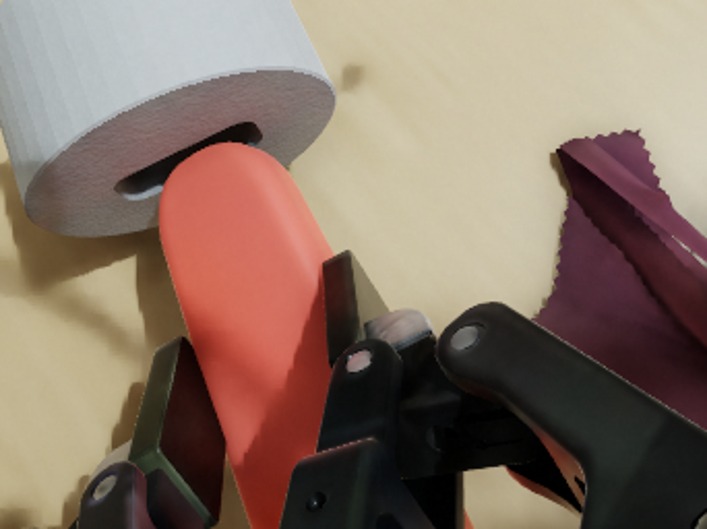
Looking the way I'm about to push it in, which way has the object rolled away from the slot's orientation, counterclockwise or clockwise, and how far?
Counterclockwise, 16°.

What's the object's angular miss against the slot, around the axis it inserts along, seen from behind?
16 degrees counterclockwise

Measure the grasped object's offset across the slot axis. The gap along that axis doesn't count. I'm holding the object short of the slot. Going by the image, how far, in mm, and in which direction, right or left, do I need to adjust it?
4.0 mm, left

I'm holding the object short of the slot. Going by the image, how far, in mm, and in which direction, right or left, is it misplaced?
4.0 mm, right

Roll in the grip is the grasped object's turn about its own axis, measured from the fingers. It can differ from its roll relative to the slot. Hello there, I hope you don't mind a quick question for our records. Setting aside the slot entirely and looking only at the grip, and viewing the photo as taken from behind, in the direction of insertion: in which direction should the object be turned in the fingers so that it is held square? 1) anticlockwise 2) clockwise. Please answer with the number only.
2

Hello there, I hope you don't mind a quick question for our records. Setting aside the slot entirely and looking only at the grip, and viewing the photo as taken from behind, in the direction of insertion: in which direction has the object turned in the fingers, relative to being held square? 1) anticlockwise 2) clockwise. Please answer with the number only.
1

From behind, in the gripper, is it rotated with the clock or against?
against
